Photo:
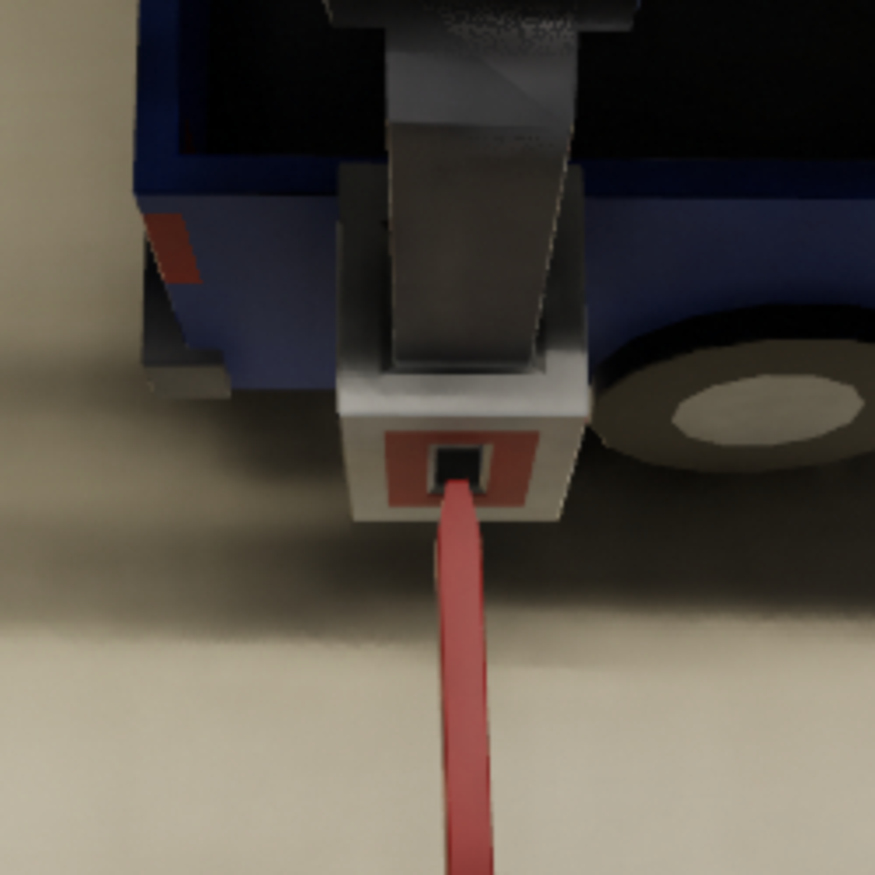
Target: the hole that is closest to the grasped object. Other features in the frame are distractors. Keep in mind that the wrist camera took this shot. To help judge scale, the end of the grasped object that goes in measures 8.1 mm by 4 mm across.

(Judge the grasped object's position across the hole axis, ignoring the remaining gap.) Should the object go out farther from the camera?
Yes
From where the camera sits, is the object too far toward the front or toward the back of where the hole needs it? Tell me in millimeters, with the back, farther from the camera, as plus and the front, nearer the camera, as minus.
-5 mm
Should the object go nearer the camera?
No
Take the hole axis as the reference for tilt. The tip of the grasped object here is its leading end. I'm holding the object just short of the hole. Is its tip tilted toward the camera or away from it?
Toward the camera.
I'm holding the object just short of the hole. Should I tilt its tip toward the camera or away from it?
Away from the camera.
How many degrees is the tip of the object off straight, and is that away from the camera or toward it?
11.1°, toward the camera
